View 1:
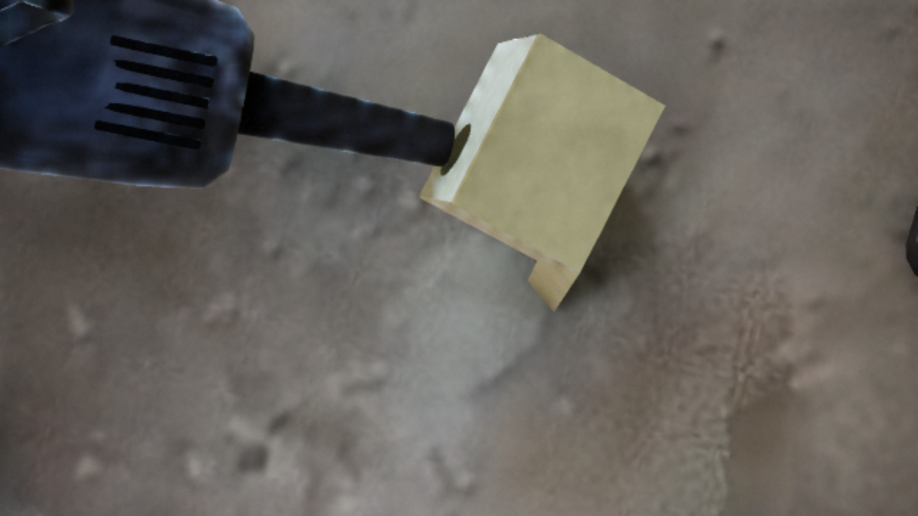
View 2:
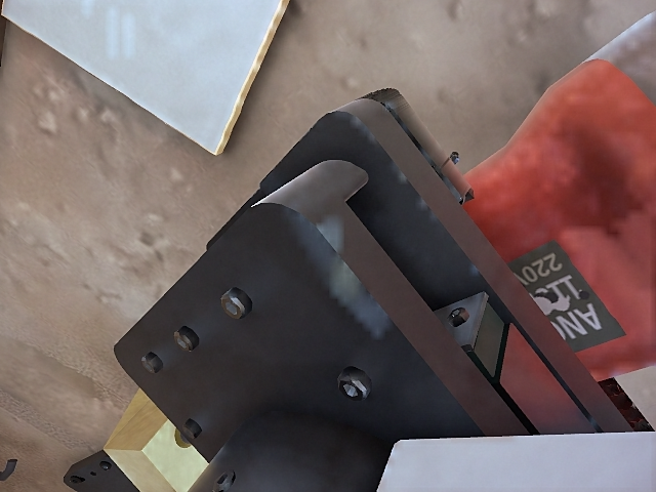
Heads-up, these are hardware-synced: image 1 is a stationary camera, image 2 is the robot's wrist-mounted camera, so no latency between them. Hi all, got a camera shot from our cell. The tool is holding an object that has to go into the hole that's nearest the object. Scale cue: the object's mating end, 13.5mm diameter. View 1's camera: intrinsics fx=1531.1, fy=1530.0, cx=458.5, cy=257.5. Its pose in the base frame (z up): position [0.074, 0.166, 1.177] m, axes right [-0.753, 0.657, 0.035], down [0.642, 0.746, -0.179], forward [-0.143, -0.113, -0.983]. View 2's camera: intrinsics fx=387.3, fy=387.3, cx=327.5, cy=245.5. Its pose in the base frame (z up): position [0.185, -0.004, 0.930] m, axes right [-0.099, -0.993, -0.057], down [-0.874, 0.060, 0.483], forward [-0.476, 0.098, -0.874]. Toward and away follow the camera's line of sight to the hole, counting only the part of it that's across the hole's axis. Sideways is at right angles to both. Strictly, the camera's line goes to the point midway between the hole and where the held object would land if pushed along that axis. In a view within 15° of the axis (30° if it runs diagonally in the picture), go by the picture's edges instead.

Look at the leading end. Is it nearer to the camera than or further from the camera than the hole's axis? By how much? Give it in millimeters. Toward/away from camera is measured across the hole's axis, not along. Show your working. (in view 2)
View 2: leading end at (189, 432), hole at (186, 432)
View 1: leading end at (449, 145), hole at (455, 149)
Let g be the gap along the axis, d the offset away from view 2's camera, and s the offset downward in view 2
s ≈ 0.0 mm
In view 2 it looks 1.5 mm out along the axis: 0.59 g + 0.81 d = 1.5
In view 1 it looks 1.9 mm out along the axis: 0.98 g + 0.15 d - 0.15 s = 1.9
Solving: g = 1.9 mm, d = 0.5 mm
Answer: further, 0.5 mm

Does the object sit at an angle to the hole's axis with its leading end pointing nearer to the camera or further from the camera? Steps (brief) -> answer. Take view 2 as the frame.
Leading end at (189, 432)
50 mm back along its center line: (238, 408)
If it were straight, that would be at (254, 432)
The difference has a component of 14.7 px nearer to the camera
At about 1.54 px/mm, that's 14.7 / 1.54 = 9.5 mm
Its rear end leans asin(9.5 / 50) = 11° that way, so its leading end points further from the camera
Answer: further

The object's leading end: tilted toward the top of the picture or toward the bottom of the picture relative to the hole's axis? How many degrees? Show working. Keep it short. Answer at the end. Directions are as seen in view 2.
Leading end at (189, 432)
50 mm back along its center line: (238, 408)
If it were straight, that would be at (254, 432)
The difference has a component of 24.5 px toward the top of the picture
At about 2.29 px/mm, that's 24.5 / 2.29 = 10.7 mm
Its rear end leans asin(10.7 / 50) = 12° that way, so its leading end points toward the bottom of the picture
Answer: down, 12°

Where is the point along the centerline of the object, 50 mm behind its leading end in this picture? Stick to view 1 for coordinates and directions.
(256, 105)

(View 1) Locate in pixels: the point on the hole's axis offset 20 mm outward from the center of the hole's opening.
(387, 112)

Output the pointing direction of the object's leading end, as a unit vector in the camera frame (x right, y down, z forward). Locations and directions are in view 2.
[-0.67, 0.50, 0.55]

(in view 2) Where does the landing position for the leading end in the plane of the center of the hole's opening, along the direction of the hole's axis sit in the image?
(187, 432)

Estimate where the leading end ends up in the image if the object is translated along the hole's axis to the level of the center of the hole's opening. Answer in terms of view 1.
(456, 148)

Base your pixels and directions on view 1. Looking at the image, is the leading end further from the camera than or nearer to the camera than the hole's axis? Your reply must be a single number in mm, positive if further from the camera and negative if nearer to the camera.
0.3

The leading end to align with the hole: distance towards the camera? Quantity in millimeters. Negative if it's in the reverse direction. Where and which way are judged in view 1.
0.3
